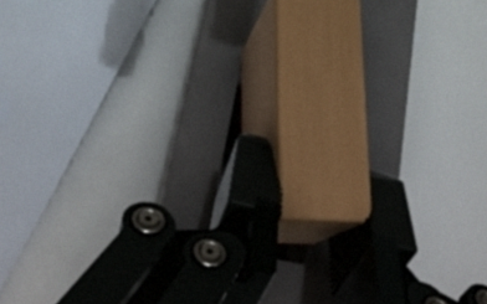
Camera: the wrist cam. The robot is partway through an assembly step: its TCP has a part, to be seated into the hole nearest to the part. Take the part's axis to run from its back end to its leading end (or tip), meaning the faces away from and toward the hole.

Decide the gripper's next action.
Roll the part 10° clockwise, as seen from its back end. Then guide it straight in.
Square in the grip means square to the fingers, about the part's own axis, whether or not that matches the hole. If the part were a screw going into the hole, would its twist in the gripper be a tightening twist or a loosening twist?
It would be a loosening twist of 12 degrees.
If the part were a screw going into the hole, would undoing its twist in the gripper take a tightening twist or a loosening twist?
It would take a tightening twist of 12 degrees.
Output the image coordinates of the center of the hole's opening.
(274,146)
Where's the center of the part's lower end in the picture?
(277,144)
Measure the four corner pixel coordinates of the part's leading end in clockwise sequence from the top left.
(241,49), (310,57), (316,244), (240,242)
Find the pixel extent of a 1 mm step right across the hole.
4.3
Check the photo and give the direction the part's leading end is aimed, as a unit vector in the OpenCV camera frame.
[-0.25, 0.25, 0.94]
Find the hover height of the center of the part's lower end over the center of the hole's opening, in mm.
1
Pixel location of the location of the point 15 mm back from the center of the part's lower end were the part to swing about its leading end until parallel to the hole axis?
(296,122)
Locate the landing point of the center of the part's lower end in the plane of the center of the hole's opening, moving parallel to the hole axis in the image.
(276,145)
